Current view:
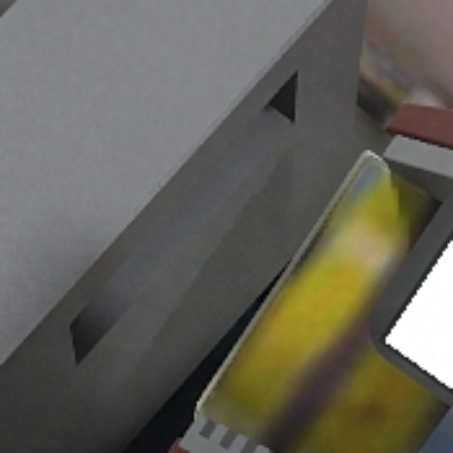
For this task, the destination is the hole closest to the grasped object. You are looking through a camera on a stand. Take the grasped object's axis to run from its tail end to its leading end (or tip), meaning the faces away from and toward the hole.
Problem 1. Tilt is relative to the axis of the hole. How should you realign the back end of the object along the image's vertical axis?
Tilt it down
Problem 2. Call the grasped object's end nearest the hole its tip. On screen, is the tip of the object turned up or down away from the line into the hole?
down
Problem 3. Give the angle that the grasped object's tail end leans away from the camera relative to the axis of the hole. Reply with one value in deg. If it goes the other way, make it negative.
16
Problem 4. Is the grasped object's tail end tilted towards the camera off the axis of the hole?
no
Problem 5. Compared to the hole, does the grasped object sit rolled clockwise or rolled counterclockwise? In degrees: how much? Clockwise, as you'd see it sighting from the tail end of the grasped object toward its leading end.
24 degrees counterclockwise
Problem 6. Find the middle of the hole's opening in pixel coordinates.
[186, 218]
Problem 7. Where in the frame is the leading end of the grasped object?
[279, 284]
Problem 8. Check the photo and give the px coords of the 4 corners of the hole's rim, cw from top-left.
[297, 69], [294, 123], [76, 366], [69, 321]
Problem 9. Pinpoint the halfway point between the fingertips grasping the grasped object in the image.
[344, 330]
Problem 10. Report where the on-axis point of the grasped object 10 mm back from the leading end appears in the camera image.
[356, 334]
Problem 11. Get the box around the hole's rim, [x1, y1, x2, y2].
[69, 69, 297, 366]
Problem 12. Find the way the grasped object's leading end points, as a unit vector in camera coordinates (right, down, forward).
[-0.84, -0.55, 0.01]
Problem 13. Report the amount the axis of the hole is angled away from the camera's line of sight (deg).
75
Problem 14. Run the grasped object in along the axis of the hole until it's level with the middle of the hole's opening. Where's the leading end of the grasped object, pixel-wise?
[189, 215]
